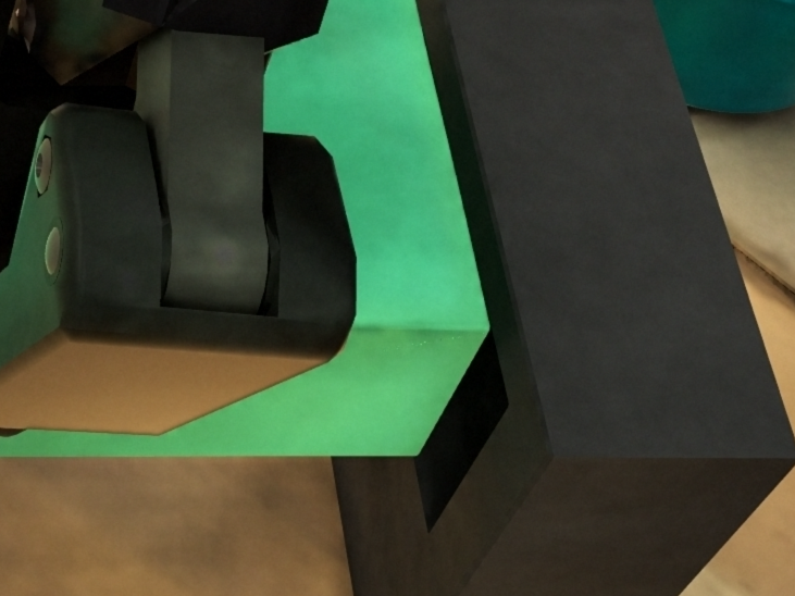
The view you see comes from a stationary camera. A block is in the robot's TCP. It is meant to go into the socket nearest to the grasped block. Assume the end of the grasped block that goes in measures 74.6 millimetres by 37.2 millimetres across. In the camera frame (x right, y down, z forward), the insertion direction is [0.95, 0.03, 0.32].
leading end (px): [414, 201]
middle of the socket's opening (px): [425, 276]
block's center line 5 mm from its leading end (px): [384, 199]
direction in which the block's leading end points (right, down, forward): [0.95, 0.02, 0.31]
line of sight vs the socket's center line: 70°
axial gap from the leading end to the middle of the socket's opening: 9.8 mm
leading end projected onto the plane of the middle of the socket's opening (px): [470, 204]
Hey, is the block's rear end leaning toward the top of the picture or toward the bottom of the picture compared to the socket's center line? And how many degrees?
0°
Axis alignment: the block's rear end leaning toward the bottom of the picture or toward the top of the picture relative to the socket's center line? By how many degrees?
0°
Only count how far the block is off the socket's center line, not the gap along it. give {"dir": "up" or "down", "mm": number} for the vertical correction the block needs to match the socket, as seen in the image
{"dir": "down", "mm": 12.5}
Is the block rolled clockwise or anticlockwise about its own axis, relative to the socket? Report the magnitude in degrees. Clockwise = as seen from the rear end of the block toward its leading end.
clockwise, 1°
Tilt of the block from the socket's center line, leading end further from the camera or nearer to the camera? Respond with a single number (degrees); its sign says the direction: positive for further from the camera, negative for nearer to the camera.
-1
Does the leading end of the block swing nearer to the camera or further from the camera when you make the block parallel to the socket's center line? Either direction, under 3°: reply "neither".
neither
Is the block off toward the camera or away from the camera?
toward the camera
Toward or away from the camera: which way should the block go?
Away from the camera
